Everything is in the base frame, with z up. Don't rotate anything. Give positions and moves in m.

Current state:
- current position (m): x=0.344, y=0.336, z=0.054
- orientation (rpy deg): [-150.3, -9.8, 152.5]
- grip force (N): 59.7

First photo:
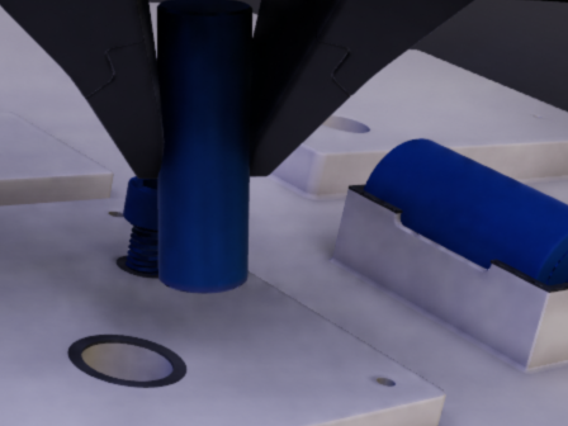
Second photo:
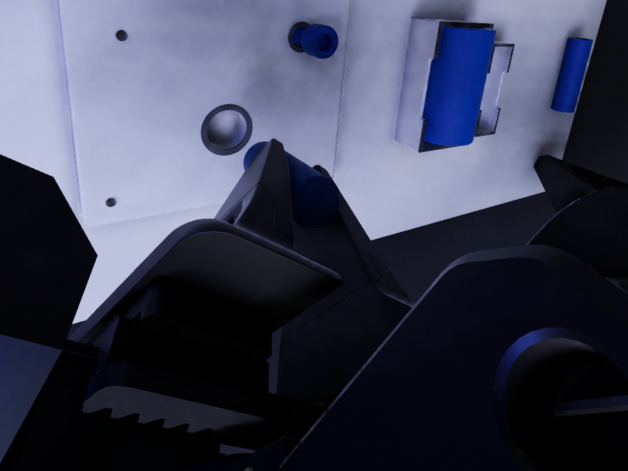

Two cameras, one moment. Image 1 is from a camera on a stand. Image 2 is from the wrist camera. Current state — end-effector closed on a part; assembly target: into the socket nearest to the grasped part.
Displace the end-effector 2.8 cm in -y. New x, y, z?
x=0.344, y=0.308, z=0.054
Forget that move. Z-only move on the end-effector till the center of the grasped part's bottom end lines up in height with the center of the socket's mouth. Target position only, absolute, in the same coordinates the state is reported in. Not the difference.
x=0.344, y=0.336, z=0.035
